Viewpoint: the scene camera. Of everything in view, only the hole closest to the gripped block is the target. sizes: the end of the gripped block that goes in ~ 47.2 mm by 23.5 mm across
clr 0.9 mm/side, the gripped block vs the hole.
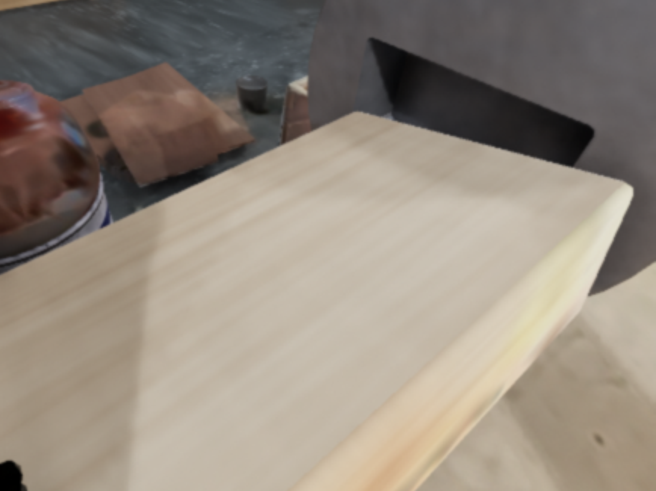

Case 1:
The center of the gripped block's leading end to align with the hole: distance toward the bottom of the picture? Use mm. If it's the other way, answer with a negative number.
-12.1
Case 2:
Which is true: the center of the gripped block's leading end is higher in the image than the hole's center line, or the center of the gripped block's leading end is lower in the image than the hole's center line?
Lower
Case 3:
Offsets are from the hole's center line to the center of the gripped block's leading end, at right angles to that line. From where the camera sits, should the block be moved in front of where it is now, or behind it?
behind
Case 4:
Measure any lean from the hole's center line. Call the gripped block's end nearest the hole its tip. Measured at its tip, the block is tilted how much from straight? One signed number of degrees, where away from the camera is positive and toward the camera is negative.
-3°
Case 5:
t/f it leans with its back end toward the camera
false
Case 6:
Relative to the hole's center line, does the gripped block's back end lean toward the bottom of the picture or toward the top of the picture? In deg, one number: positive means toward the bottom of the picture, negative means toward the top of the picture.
1
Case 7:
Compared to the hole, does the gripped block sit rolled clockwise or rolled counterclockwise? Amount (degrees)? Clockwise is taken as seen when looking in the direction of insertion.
Counterclockwise, 13°
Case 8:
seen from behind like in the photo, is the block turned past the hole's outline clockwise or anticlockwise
anticlockwise
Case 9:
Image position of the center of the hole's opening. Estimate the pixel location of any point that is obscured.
(441, 133)
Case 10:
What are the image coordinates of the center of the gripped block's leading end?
(454, 197)
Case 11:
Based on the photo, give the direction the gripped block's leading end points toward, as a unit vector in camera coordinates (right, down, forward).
[0.79, -0.46, 0.41]
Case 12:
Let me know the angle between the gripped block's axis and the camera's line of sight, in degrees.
42°
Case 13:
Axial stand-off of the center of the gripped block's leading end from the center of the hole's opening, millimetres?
15.7 mm
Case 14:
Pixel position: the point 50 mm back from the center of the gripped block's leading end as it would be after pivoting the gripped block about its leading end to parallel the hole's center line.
(224, 350)
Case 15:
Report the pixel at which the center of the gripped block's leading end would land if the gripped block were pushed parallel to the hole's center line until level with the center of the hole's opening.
(500, 167)
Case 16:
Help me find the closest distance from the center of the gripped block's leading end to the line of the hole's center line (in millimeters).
13.9 mm
